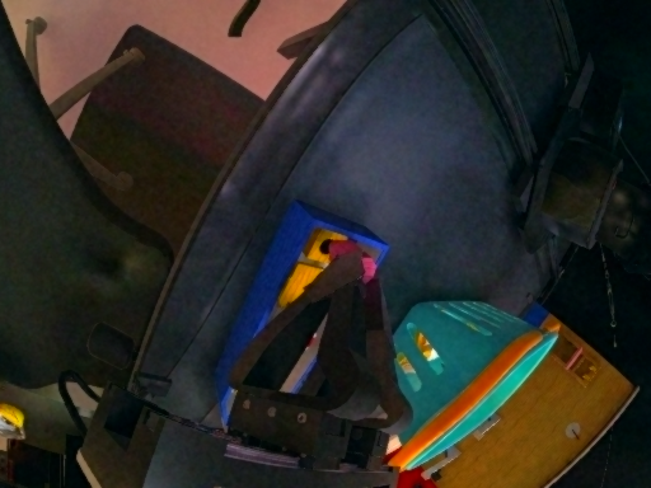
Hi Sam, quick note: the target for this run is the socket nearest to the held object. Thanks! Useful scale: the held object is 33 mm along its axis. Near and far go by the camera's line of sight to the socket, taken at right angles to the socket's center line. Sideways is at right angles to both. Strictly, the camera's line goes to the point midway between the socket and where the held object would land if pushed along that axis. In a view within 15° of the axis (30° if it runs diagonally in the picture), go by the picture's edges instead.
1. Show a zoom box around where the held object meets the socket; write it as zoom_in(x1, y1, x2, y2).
zoom_in(270, 170, 400, 300)
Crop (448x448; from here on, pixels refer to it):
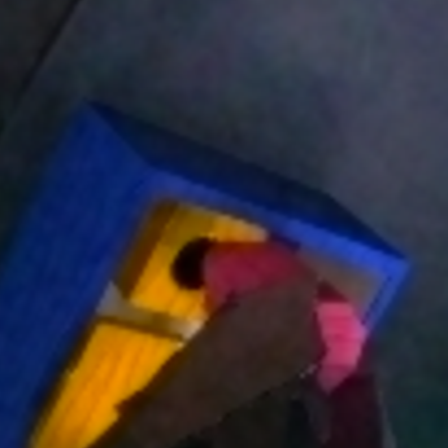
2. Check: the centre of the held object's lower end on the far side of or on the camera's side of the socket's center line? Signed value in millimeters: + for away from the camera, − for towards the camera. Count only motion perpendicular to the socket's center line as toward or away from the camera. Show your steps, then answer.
Leading end at [222, 260], socket at [200, 266]
Gap along the axis ≈ 8.7 mm
Pushed straight in, it lands at [201, 237]
Its miss has a component of 21.2 px towards the camera
Scale that way ≈ 4.17 px/mm
Offset = 21.2 / 4.17 = 5.1 mm
Answer: -5.1
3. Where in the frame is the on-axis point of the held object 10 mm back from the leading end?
[247, 285]
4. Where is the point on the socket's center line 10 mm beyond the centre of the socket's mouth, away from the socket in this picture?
[225, 294]
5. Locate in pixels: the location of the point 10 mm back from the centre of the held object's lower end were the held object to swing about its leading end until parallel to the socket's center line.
[249, 289]
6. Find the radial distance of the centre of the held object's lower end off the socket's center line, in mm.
6.3 mm
